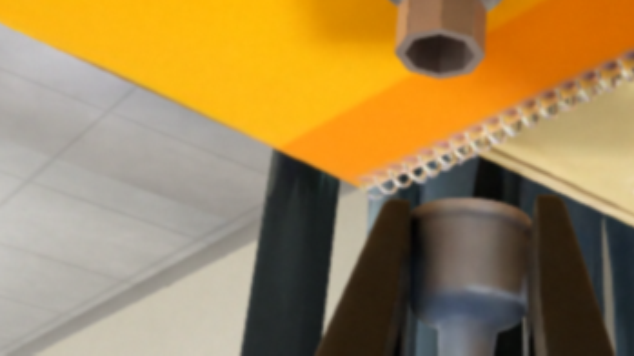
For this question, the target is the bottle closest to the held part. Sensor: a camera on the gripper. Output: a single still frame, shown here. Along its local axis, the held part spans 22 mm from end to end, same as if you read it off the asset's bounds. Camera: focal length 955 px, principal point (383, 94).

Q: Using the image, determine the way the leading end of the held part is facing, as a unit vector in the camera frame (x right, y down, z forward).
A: [0.08, -0.85, 0.52]
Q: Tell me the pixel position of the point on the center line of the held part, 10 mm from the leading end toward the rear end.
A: (466, 292)
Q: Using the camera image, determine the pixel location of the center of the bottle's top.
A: (439, 55)
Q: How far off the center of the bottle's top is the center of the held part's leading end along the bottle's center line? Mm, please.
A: 22.2 mm
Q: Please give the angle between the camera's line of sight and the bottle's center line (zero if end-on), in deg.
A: 55.8°
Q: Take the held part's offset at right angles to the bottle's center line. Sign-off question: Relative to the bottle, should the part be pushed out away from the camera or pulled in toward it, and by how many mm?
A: In toward the camera, 7.8 mm
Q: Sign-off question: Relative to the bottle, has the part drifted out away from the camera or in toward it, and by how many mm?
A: Out away from the camera, 7.8 mm
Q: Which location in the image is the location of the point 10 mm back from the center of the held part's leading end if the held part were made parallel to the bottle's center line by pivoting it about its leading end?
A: (467, 292)
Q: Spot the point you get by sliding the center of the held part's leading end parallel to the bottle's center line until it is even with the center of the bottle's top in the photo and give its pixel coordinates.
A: (473, 85)
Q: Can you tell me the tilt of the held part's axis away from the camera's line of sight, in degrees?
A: 65.7°
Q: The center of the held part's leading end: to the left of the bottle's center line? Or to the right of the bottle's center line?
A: Right
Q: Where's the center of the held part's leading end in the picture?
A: (469, 222)
